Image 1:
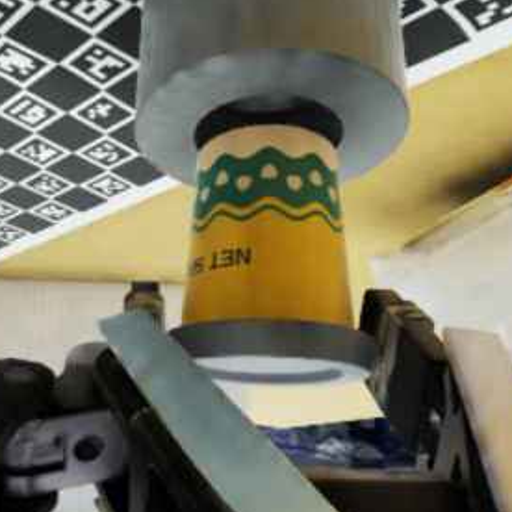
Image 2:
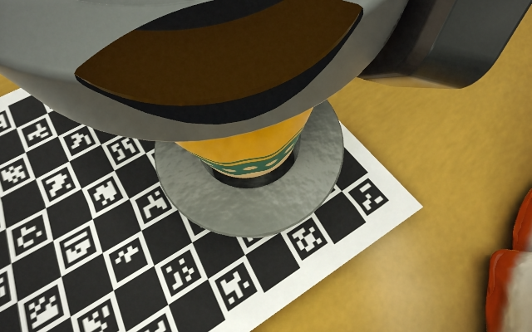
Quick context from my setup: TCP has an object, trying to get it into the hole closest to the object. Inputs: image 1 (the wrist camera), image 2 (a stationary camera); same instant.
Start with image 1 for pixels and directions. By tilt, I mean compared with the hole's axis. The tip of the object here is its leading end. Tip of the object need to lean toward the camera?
No

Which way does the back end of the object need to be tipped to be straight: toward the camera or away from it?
The back end needs to be tipped toward the camera.
